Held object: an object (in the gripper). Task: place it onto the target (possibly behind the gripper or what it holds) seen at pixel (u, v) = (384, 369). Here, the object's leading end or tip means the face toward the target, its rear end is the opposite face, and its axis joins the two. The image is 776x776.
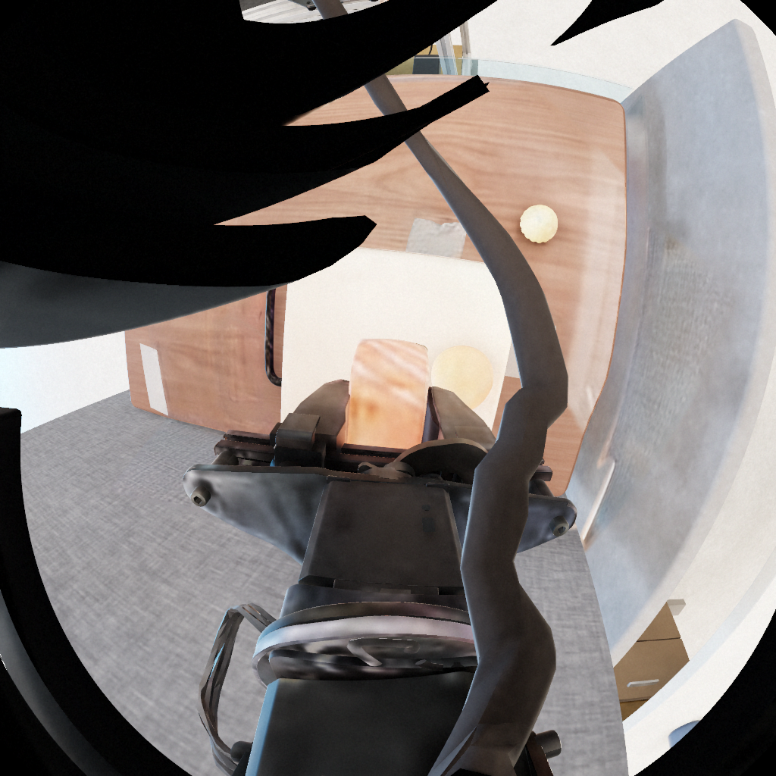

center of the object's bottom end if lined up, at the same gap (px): (344, 405)
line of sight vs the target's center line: 20 degrees
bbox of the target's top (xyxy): [279, 242, 524, 493]
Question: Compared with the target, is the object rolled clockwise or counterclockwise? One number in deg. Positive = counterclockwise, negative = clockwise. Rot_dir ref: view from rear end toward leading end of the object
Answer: 3
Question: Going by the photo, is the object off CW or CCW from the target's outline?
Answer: It's off 3° CCW.
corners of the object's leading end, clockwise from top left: (357, 335), (428, 342), (415, 456), (350, 450)
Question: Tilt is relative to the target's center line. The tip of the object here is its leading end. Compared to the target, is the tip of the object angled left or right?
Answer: Left.
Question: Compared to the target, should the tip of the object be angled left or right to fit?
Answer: Right.
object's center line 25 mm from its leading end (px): (385, 419)
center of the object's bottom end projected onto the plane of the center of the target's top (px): (416, 363)
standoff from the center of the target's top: 71 mm
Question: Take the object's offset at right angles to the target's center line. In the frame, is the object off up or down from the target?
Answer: up
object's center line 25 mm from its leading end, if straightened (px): (370, 419)
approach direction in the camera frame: [0.24, -0.27, 0.93]
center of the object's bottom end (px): (387, 398)
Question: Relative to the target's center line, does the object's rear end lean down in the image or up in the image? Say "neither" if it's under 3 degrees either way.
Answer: neither
